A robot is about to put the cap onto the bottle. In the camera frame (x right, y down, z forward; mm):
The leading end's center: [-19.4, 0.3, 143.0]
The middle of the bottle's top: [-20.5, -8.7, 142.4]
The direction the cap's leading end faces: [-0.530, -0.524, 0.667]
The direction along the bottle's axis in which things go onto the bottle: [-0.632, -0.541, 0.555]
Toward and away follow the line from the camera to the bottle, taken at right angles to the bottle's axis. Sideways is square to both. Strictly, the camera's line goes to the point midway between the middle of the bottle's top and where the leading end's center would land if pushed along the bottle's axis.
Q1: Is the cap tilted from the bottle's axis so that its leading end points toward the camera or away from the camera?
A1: away
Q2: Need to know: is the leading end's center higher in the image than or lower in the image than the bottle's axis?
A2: lower
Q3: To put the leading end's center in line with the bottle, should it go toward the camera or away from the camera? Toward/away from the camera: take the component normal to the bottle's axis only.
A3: toward
